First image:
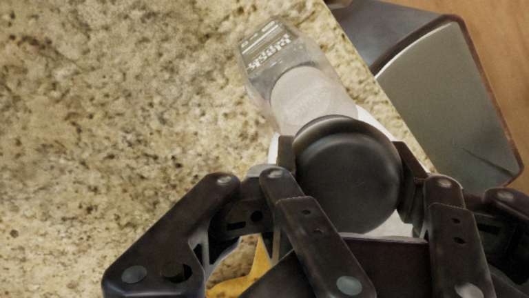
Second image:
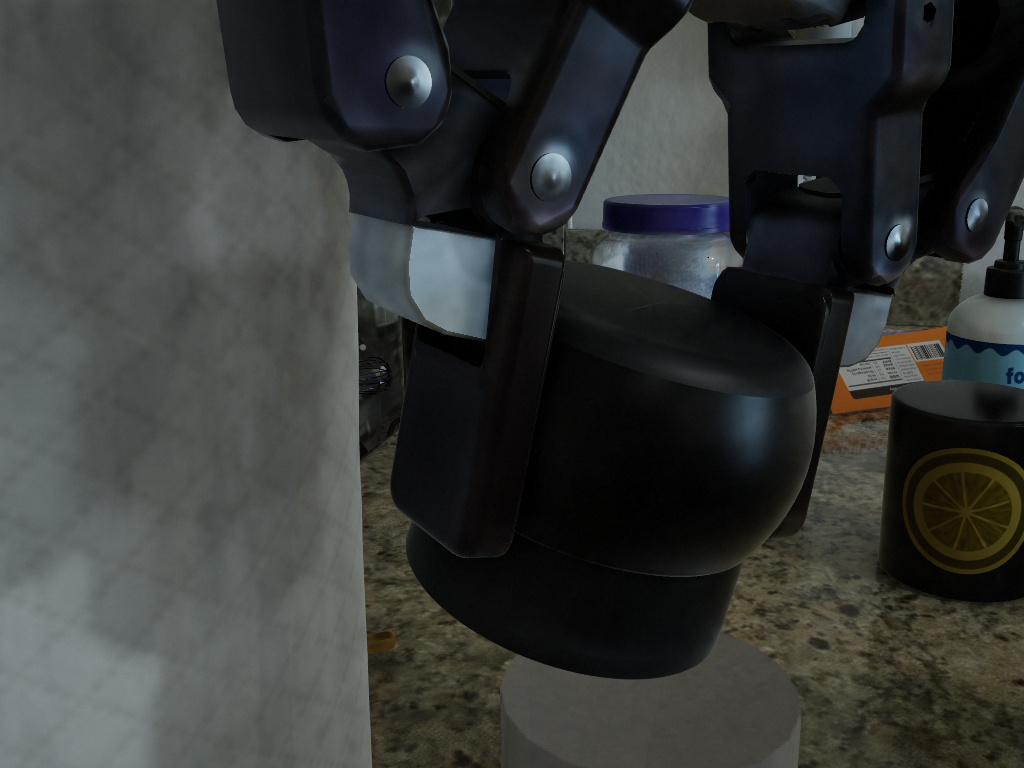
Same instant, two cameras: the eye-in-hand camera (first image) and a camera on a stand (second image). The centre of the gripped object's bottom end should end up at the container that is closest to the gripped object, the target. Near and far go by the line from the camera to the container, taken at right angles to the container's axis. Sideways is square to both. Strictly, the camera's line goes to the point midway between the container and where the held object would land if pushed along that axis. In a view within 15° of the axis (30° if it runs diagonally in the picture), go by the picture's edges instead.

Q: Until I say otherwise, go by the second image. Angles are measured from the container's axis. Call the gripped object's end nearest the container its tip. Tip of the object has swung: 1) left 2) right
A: 1
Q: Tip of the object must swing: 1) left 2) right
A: 2
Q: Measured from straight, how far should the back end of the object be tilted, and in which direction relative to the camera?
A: 2°, away from the camera
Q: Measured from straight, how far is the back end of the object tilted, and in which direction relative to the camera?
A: 2°, toward the camera
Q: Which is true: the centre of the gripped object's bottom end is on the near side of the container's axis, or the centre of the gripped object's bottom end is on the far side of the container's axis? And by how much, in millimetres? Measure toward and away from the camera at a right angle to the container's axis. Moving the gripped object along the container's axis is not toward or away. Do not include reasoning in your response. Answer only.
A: Far side, 8.7 mm
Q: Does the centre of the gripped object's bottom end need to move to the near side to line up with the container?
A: Yes
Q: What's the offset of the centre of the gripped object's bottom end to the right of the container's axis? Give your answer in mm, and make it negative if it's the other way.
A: -12.6
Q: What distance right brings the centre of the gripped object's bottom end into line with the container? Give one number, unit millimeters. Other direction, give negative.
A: 12.6
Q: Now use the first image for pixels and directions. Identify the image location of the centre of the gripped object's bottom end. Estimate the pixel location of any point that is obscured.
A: (332, 159)
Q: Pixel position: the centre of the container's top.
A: (320, 124)
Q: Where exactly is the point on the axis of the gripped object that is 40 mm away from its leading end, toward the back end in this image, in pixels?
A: (345, 187)
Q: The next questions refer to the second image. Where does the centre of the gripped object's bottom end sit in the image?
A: (562, 578)
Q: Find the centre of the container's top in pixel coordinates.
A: (648, 687)
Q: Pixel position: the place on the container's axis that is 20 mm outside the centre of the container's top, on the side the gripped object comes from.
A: (651, 557)
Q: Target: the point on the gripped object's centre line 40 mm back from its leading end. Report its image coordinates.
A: (645, 327)
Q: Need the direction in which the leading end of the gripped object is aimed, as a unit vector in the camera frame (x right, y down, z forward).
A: [-0.27, 0.91, 0.31]
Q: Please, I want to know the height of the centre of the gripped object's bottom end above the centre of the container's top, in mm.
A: 12.3 mm
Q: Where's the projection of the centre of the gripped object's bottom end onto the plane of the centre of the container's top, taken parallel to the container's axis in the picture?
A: (562, 653)
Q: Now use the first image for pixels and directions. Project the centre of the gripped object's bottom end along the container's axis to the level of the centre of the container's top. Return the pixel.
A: (326, 148)
